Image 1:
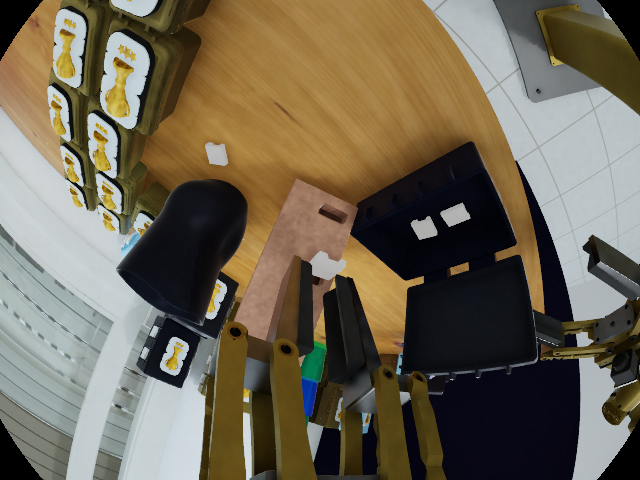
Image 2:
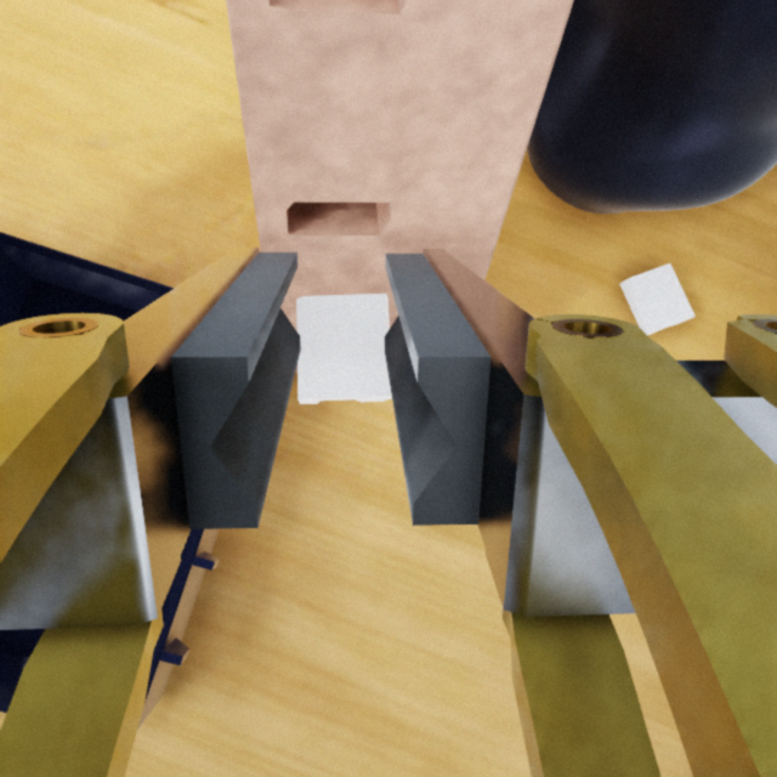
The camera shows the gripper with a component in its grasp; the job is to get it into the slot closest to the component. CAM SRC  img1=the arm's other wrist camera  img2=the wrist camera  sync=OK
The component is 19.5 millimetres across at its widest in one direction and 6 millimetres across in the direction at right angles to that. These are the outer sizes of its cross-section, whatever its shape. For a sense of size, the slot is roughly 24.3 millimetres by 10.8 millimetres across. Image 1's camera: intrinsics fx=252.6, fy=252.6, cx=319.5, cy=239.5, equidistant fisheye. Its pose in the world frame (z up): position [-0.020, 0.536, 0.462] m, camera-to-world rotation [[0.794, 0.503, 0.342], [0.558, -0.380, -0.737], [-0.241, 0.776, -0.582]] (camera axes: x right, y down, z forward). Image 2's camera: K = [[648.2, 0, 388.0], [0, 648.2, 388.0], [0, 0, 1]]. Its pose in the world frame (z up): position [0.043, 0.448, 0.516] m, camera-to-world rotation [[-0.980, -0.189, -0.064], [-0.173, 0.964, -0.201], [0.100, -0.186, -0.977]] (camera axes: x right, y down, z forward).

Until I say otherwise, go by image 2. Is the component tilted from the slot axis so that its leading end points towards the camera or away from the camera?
towards
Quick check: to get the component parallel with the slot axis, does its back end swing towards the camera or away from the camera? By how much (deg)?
towards, 17 deg
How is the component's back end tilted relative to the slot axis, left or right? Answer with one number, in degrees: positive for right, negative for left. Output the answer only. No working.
-1
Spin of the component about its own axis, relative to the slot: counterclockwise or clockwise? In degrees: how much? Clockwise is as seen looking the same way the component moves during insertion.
counterclockwise, 4 deg
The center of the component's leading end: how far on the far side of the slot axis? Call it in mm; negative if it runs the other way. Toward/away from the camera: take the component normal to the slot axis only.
0
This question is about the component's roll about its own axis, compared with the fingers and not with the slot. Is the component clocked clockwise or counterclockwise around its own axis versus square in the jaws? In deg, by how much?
counterclockwise, 2 deg
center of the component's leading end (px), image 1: (318, 272)
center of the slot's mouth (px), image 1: (309, 274)
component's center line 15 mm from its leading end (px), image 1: (326, 264)
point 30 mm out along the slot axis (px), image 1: (320, 271)
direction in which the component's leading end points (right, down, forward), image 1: [-0.37, 0.45, 0.81]
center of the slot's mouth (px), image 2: (339, 219)
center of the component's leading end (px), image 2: (342, 299)
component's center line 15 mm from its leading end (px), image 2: (344, 367)
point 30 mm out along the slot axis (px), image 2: (345, 324)
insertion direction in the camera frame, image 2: [-0.08, -0.87, 0.49]
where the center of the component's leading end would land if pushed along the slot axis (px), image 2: (338, 220)
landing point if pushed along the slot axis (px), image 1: (309, 274)
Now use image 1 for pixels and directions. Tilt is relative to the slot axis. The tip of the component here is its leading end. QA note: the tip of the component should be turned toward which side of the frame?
Right
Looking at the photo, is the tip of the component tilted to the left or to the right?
To the left.
